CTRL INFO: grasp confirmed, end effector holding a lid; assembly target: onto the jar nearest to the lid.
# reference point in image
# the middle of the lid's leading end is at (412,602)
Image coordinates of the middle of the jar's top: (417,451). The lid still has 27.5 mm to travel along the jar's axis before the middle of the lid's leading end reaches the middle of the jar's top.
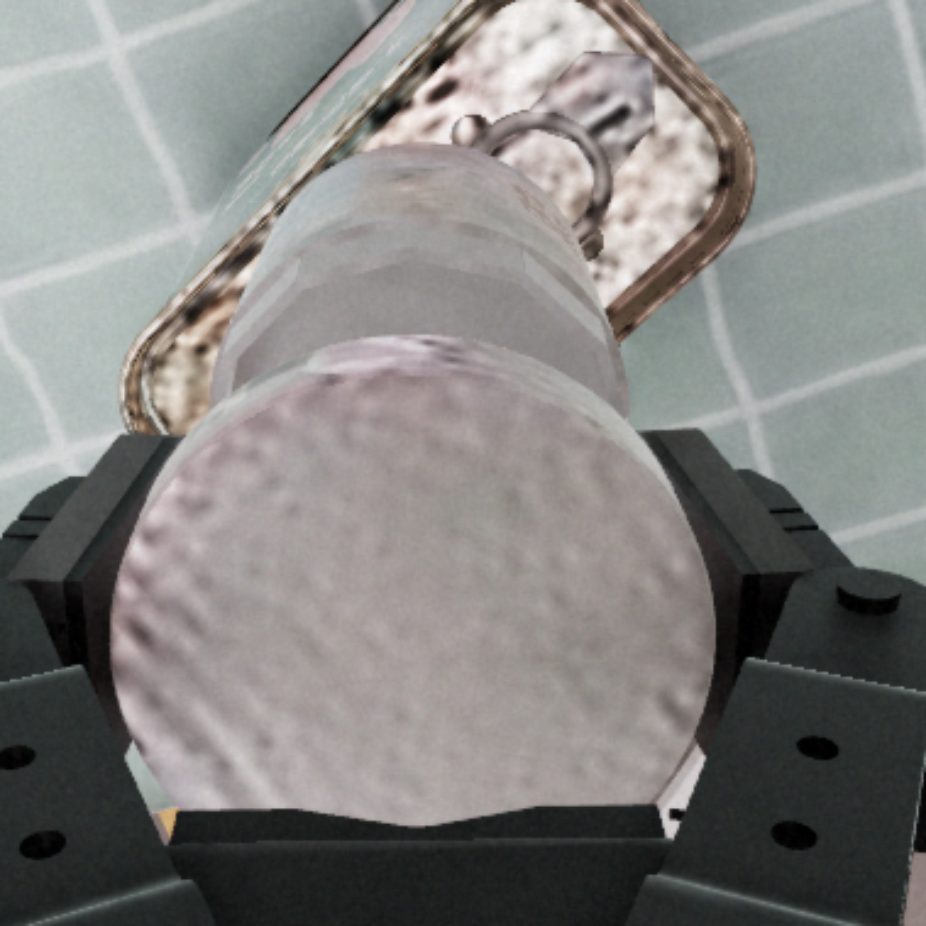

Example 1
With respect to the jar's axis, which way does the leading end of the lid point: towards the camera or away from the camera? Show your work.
If it were straight, the lid would be seen about 34° from end-on
It's seen about 28° from end-on
Its tail end leans 34 - 28 = 6° towards the camera, so its leading end points away from the camera
So: away
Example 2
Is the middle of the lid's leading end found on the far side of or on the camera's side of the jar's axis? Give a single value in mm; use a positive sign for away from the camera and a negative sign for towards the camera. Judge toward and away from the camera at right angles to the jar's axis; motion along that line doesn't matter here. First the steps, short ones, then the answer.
Leading end at (412,602), jar at (417,451)
Gap along the axis ≈ 27.5 mm
Pushed straight on, it lands at (416,467)
Its miss has a component of 16.6 px away from the camera
Scale that way ≈ 7.76 px/mm
Offset = 16.6 / 7.76 = 2.1 mm
So: +2.1
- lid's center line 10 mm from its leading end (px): (413,655)
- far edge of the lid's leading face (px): (405,837)
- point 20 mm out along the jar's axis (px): (414,543)
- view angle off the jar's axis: 28 degrees
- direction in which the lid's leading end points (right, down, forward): [-0.01, -0.34, 0.94]
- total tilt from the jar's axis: 6 degrees
